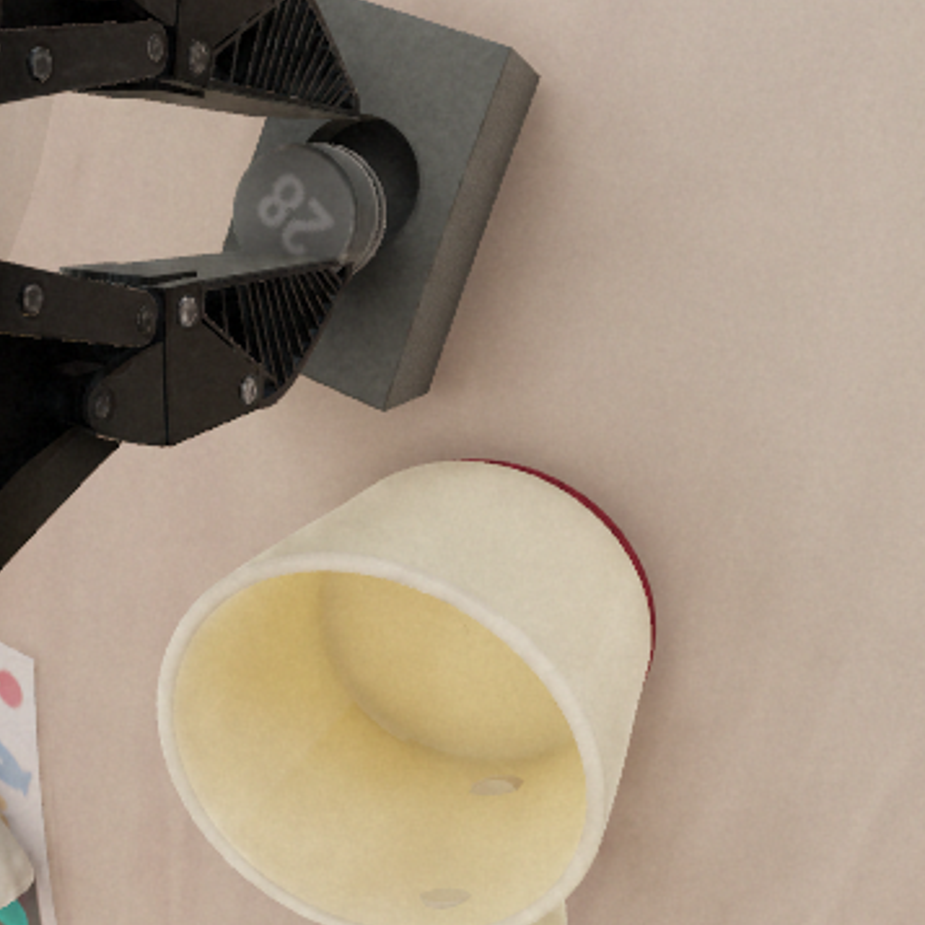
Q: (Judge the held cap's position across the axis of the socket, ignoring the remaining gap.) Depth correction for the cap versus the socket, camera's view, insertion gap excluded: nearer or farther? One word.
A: nearer

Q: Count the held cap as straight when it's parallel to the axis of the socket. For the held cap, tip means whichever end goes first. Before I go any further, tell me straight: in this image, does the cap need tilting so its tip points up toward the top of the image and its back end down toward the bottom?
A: No

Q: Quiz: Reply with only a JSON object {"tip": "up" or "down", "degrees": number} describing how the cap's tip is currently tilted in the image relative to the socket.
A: {"tip": "up", "degrees": 4}

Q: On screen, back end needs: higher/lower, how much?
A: Higher, 4°

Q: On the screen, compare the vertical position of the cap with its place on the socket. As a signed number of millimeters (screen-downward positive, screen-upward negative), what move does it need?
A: -8.0 mm

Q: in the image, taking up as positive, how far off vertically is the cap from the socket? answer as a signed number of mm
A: -8.0 mm

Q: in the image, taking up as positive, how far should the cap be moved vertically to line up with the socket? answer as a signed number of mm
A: +8.0 mm
